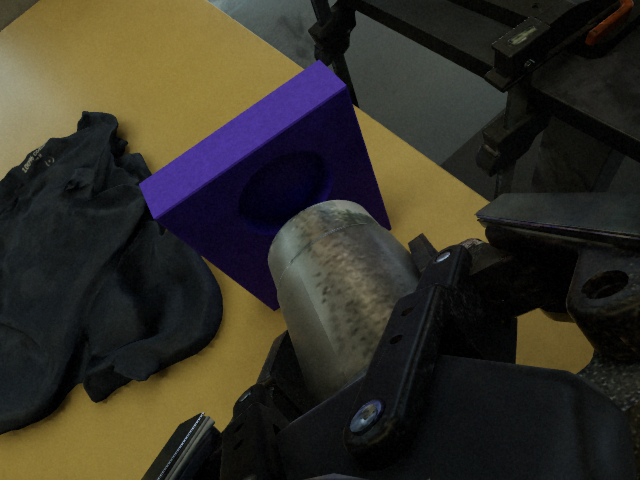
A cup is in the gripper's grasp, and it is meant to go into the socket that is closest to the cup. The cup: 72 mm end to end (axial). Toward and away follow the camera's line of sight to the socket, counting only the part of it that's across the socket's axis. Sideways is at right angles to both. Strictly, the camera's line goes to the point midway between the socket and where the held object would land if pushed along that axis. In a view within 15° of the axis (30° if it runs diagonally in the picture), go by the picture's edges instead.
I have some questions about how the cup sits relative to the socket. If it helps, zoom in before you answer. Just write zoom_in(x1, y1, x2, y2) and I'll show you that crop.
zoom_in(110, 110, 440, 440)
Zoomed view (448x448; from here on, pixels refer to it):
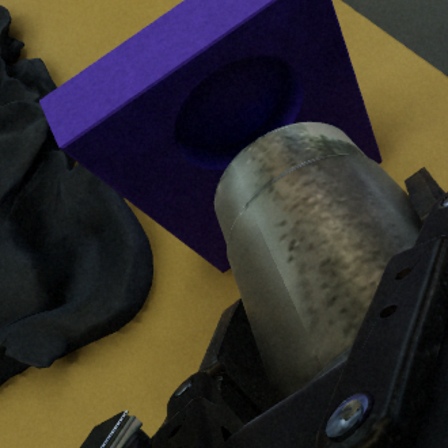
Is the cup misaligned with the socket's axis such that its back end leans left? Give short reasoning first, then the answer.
Leading end at [283, 178]
50 mm back along its center line: [364, 308]
If it were straight, that would be at [374, 306]
The difference has a component of 8.6 px left
At about 3.72 px/mm, that's 8.6 / 3.72 = 2.3 mm
Its back end leans asin(2.3 / 50) = 3° that way, so its leading end points right
Answer: Yes
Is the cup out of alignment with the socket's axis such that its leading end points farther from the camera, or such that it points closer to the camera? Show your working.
Leading end at [283, 178]
50 mm back along its center line: [364, 308]
If it were straight, that would be at [374, 306]
The difference has a component of 3.6 px closer to the camera
At about 1.1 px/mm, that's 3.6 / 1.1 = 3.3 mm
Its back end leans asin(3.3 / 50) = 4° that way, so its leading end points farther from the camera
Answer: Farther
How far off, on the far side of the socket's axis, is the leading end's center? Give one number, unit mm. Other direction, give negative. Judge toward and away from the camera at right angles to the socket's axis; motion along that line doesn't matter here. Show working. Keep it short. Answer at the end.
Leading end at [283, 178], socket at [241, 116]
Gap along the axis ≈ 35.3 mm
Pushed straight in, it lands at [234, 109]
Its miss has a component of 10.7 px closer to the camera
Scale that way ≈ 1.82 px/mm
Offset = 10.7 / 1.82 = 5.9 mm
Answer: -5.9
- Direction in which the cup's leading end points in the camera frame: [-0.43, -0.69, 0.58]
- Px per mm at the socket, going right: 2.8
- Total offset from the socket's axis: 5.9 mm
